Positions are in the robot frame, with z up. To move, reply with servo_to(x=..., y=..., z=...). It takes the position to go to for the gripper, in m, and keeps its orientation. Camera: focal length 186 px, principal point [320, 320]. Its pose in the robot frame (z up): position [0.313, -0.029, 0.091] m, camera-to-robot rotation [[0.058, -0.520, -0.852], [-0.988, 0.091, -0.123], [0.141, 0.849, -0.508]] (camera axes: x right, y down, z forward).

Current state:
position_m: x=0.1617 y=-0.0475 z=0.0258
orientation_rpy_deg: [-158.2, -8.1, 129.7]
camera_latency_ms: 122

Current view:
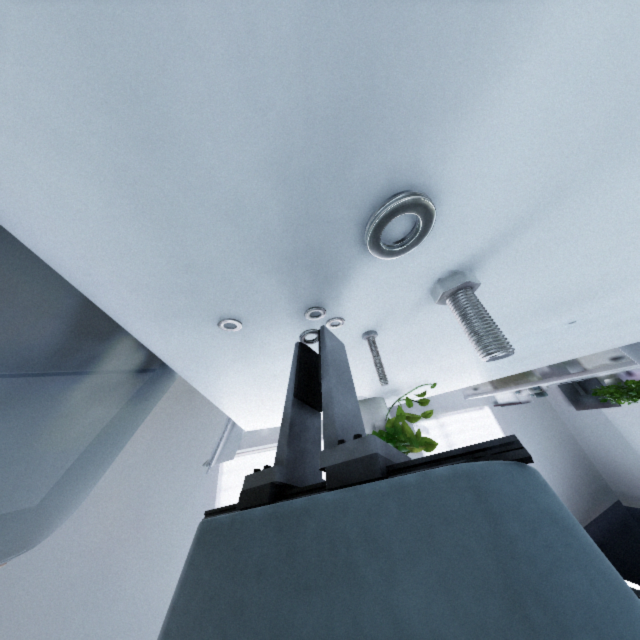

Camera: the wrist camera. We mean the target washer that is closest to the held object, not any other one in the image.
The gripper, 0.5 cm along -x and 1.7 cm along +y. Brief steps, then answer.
Now at x=0.1617 y=-0.0475 z=0.0258
Move by x=-0.0050 y=0.0170 z=0.0000
x: 0.1617 - 0.0050 = 0.1567
y: -0.0475 + 0.0170 = -0.0305
z: 0.0258 + 0.0000 = 0.0258
Answer: servo_to(x=0.1567, y=-0.0305, z=0.0258)
